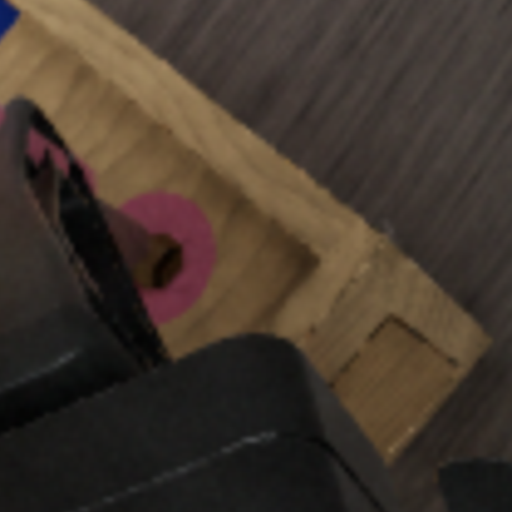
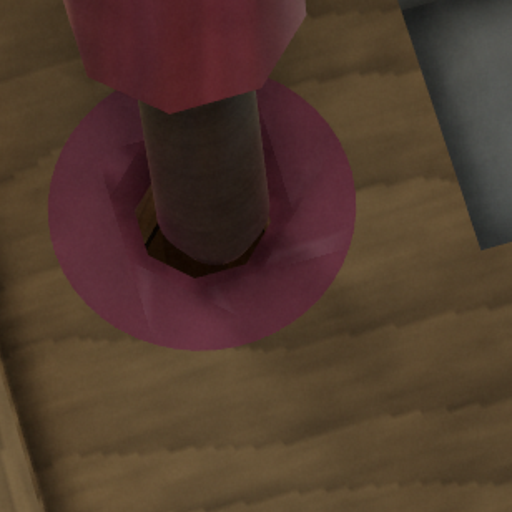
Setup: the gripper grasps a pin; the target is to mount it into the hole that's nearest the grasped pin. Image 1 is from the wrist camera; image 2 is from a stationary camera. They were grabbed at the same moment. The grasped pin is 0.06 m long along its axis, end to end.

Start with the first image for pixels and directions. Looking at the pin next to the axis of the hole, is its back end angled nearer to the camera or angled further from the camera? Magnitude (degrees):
Nearer, 6 degrees
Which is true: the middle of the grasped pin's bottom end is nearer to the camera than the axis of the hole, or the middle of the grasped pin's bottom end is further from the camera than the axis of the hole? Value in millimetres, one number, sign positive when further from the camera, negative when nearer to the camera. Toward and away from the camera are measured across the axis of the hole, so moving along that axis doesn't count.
3
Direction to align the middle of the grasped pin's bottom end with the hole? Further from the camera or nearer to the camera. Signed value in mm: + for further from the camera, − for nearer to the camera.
-3
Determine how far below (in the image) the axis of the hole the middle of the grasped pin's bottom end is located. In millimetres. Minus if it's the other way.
0
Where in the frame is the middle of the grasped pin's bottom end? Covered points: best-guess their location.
(135, 247)
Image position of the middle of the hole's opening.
(151, 258)
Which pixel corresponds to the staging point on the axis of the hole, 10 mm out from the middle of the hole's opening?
(121, 241)
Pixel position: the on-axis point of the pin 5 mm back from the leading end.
(122, 241)
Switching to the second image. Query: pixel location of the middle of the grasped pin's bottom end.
(216, 234)
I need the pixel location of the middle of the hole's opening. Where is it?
(201, 206)
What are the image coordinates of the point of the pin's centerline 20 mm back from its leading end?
(197, 97)
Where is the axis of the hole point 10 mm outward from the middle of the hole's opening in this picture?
(196, 153)
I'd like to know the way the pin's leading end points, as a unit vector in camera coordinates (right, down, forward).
[0.08, 0.51, 0.86]
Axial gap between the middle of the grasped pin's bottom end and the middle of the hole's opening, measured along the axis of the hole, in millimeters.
1 mm
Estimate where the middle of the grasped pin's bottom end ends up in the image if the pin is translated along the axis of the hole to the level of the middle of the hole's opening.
(217, 240)
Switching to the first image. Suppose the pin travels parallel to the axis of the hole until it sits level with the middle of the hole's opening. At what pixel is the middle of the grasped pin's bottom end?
(138, 249)
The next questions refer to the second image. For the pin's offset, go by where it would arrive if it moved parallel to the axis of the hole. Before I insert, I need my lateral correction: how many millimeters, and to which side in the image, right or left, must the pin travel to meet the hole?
1 mm, left
